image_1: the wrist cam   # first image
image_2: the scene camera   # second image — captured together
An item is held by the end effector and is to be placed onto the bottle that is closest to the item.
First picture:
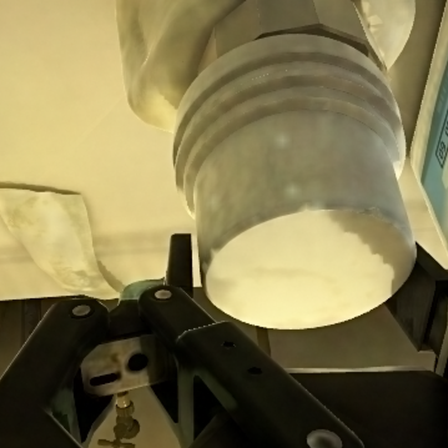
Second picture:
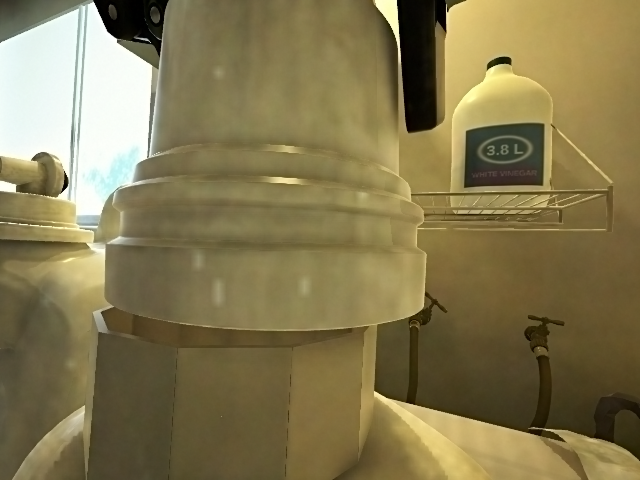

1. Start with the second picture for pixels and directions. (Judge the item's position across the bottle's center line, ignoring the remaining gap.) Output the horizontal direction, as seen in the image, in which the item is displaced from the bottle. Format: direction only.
right
